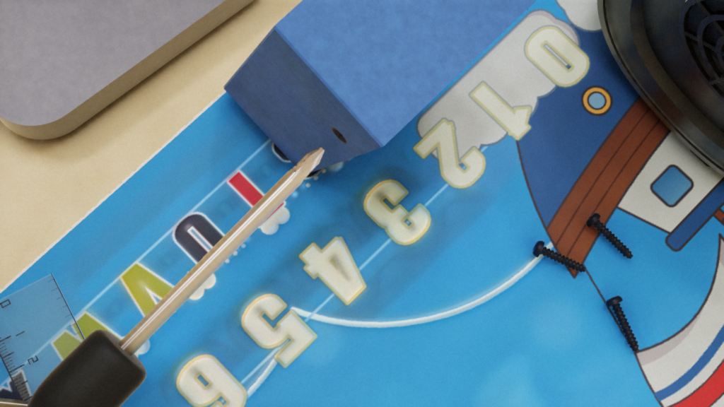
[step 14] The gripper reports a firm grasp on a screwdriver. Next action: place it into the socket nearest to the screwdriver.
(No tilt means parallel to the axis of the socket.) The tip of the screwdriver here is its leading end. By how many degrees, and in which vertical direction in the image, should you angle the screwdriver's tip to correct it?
2° down
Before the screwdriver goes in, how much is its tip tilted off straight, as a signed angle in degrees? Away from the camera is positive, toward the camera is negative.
-6°
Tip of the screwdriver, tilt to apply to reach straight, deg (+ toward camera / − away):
-6°
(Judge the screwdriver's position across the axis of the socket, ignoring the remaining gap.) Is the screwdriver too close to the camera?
No.
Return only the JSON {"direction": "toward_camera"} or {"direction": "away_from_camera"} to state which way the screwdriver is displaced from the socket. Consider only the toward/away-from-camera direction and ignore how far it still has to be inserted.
{"direction": "away_from_camera"}
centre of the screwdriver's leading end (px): (322, 148)
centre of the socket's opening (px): (339, 135)
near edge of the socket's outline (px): (340, 133)
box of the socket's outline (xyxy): [331, 127, 346, 143]
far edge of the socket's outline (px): (337, 137)
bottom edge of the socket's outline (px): (346, 143)
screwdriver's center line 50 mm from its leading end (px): (188, 285)
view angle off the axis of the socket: 77°
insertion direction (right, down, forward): [0.70, -0.68, 0.20]
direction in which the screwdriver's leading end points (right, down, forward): [0.69, -0.71, 0.10]
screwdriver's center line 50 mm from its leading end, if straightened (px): (183, 280)
